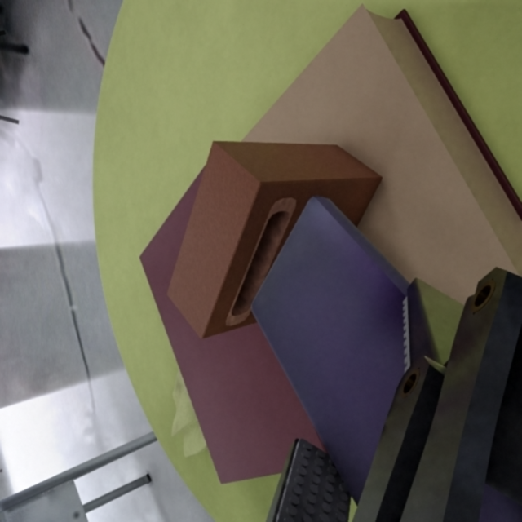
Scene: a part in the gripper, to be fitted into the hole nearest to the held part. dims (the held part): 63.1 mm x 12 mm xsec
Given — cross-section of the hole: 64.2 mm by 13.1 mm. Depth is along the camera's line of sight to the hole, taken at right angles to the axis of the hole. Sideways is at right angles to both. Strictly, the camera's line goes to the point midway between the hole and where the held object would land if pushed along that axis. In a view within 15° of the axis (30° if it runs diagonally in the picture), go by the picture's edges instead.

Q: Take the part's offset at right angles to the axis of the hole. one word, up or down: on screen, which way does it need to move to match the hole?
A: down

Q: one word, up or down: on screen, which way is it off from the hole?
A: up

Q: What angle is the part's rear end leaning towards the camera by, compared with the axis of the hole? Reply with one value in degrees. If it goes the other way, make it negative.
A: 14.7

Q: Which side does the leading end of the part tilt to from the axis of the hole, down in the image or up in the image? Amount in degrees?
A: up, 8.1°

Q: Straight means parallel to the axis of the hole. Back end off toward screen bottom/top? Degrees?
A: Toward screen bottom, 8.1°

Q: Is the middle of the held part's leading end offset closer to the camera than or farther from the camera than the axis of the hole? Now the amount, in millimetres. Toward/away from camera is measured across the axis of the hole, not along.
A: closer, 15.2 mm

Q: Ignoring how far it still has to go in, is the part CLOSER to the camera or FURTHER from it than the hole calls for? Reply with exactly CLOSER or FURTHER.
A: CLOSER

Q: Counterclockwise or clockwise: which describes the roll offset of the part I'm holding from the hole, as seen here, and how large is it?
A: Clockwise, 8.6°.

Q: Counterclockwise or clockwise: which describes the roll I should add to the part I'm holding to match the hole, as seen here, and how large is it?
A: Counterclockwise, 8.6°.
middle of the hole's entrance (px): [258, 266]
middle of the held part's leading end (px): [286, 254]
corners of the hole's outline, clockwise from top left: [271, 212], [292, 210], [248, 312], [229, 317]
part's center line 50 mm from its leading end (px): [342, 332]
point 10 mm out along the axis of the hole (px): [271, 279]
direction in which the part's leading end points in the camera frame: [-0.37, -0.59, 0.72]
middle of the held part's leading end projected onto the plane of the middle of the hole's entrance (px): [266, 234]
